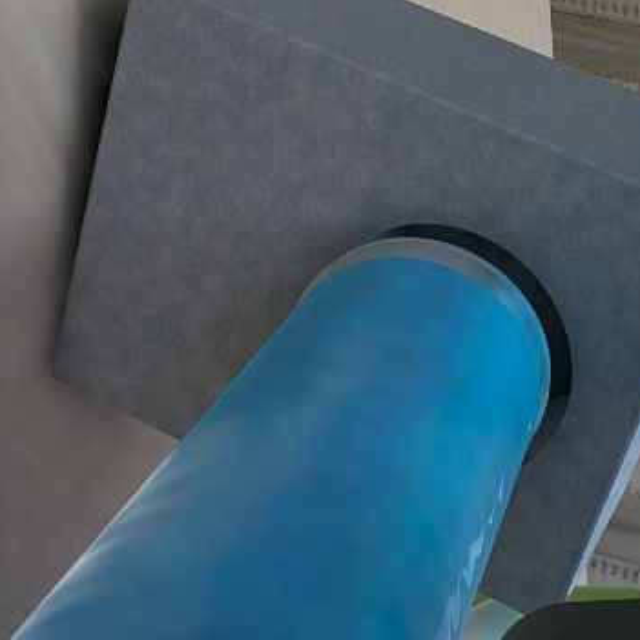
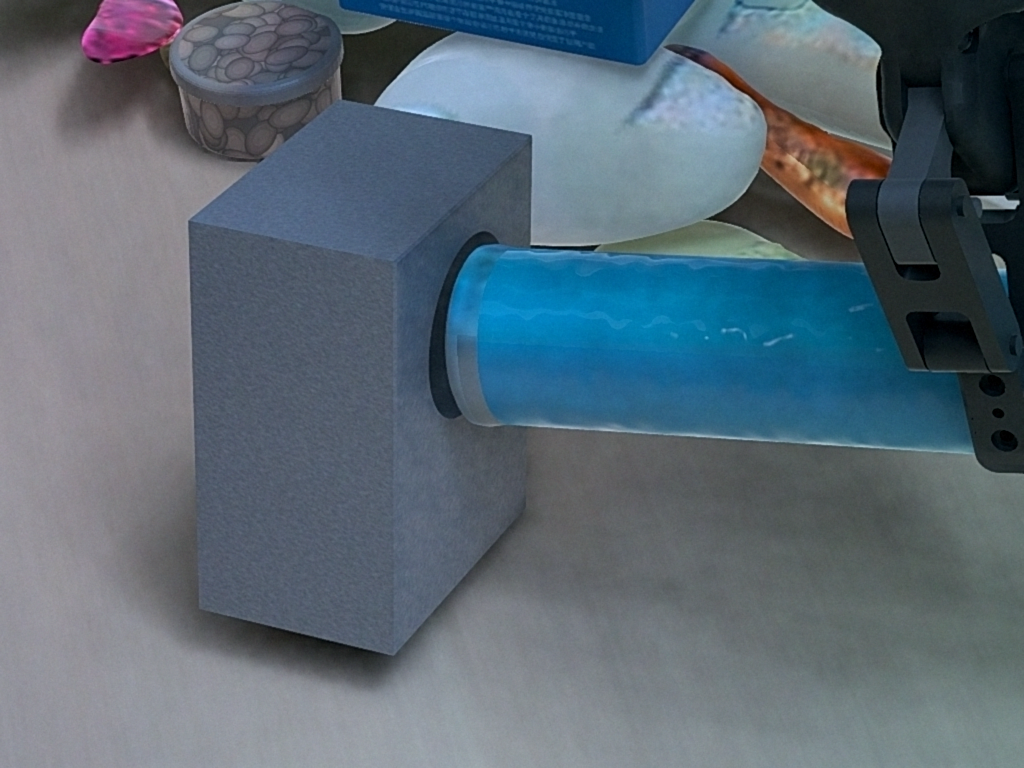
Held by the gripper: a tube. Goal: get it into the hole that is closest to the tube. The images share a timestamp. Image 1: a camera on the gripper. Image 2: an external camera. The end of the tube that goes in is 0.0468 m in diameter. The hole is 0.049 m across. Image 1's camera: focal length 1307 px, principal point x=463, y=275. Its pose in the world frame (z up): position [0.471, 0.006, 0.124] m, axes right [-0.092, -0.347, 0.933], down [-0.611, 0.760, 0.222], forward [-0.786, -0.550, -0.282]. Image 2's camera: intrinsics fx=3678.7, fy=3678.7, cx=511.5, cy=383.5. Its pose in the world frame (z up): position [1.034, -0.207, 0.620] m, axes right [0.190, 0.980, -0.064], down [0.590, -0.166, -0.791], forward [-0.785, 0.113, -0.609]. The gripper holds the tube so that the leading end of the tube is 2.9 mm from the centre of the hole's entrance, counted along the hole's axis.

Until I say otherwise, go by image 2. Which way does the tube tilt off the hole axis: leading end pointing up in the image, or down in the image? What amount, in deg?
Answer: down, 8°
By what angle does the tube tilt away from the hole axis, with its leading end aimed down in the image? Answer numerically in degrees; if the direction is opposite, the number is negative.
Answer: 8
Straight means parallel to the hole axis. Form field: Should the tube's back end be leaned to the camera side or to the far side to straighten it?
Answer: The back end should be leaned 3° to the far side.
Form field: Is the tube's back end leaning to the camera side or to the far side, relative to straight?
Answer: The back end leans 3° to the camera side.
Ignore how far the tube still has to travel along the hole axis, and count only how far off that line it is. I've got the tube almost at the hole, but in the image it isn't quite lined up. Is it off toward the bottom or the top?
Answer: bottom
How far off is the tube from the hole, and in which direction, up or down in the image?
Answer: 1.8 mm down
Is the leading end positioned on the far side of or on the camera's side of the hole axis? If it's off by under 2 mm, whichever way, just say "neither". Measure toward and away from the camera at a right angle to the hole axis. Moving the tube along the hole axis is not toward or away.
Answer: neither
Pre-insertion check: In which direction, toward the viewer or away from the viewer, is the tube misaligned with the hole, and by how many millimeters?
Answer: Away from the viewer, 1.1 mm
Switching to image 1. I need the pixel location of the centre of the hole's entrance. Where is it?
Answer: x=438, y=357
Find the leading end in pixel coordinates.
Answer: x=421, y=358
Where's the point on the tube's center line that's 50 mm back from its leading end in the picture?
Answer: x=336, y=507
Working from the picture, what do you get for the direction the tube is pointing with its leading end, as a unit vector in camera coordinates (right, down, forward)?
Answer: [0.21, -0.36, 0.91]
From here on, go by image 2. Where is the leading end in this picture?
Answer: x=478, y=334
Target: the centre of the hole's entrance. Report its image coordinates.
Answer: x=468, y=325
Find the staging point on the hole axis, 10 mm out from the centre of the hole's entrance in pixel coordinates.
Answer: x=503, y=332
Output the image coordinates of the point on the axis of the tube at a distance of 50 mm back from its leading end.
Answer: x=660, y=344
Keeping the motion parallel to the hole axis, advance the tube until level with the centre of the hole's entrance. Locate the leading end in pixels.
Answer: x=468, y=332
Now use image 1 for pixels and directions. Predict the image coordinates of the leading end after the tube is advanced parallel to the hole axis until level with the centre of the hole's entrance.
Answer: x=427, y=353
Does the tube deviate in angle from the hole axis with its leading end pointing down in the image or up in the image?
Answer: up
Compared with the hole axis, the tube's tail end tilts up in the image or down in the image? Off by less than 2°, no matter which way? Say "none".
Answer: down
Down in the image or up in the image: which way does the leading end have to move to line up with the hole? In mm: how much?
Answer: down, 0.6 mm
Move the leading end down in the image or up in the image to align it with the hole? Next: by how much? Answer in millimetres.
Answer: down, 0.6 mm
